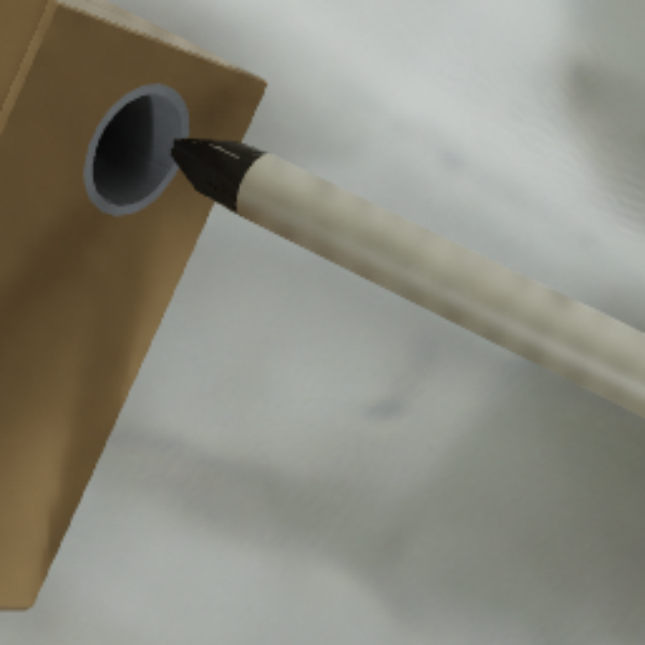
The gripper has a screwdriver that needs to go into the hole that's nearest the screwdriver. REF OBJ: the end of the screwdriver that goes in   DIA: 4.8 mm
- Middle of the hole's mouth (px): [138, 150]
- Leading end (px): [176, 145]
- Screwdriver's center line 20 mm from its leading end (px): [416, 264]
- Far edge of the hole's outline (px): [171, 168]
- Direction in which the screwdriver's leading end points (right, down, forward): [-0.82, -0.40, 0.40]
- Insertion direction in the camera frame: [-0.73, -0.39, 0.56]
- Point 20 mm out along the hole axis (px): [347, 266]
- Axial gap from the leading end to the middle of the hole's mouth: 2.0 mm
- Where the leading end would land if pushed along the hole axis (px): [156, 135]
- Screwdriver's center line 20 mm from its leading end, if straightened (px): [389, 261]
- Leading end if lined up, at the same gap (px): [157, 161]
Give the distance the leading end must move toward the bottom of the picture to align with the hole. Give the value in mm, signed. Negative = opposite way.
1.6
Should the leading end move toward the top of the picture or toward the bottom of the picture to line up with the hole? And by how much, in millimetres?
1.6 mm down
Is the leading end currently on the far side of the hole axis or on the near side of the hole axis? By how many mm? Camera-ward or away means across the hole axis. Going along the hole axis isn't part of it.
1.0 mm to the far side
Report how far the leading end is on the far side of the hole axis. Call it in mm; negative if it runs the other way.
1.0
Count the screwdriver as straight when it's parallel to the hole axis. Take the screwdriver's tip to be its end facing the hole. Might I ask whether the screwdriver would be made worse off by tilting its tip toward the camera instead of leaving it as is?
Yes
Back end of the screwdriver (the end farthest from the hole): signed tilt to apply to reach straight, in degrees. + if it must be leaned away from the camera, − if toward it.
-11°
